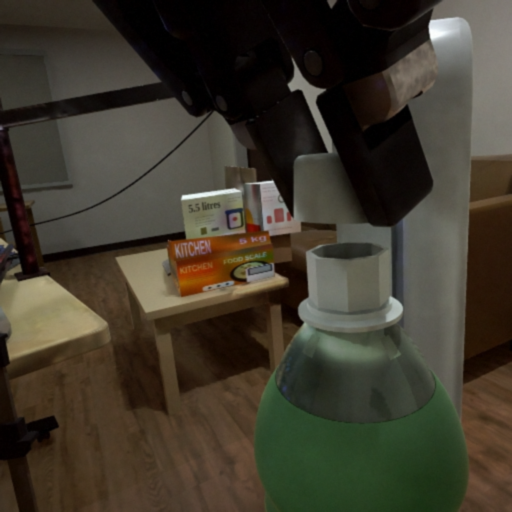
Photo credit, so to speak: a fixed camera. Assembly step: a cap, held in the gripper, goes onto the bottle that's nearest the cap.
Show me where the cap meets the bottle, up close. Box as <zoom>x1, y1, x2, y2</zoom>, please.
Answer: <zoom>260, 120, 410, 270</zoom>
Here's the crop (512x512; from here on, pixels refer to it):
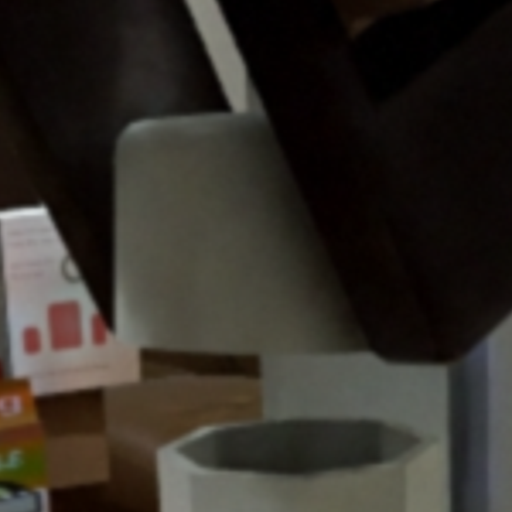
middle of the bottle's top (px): (295, 443)
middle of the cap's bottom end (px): (281, 336)
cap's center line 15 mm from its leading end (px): (284, 167)
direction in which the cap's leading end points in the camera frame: [0.02, 0.98, 0.19]
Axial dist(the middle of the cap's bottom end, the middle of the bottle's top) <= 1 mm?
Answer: no
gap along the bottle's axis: 9.1 mm
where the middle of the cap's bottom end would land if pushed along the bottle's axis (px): (284, 433)
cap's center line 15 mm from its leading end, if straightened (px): (275, 168)
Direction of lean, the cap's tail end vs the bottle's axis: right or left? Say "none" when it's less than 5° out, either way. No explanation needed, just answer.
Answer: none
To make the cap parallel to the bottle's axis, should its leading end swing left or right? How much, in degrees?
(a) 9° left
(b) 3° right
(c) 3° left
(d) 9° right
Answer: b
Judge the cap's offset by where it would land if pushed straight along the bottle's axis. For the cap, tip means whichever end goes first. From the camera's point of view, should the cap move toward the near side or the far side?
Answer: Toward the near side.
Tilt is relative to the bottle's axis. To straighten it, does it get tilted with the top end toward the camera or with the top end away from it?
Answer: Top toward
